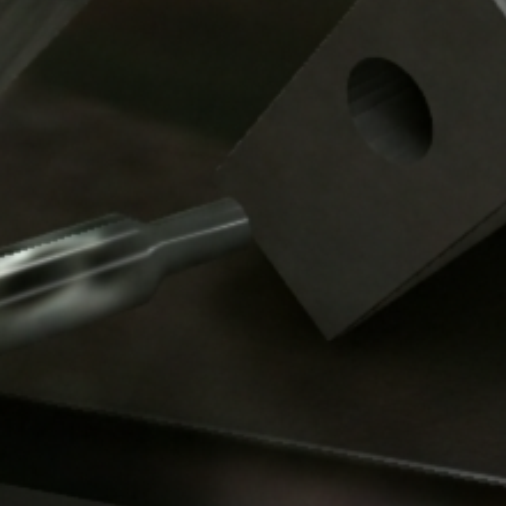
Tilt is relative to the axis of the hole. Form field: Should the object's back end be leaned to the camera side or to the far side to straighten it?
The back end should be leaned 6° to the camera side.
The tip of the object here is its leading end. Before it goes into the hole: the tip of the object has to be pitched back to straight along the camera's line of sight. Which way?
Away from the lens
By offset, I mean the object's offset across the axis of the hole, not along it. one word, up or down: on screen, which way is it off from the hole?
down
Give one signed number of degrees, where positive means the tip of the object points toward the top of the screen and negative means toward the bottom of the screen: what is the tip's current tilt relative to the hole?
-10
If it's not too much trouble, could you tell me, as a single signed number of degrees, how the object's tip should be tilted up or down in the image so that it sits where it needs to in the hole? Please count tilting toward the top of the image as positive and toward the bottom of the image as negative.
+10°
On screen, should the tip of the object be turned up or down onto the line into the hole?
up
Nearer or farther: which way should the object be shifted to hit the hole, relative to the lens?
Farther
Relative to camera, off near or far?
Near
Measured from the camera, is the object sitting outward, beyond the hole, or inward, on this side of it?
Inward
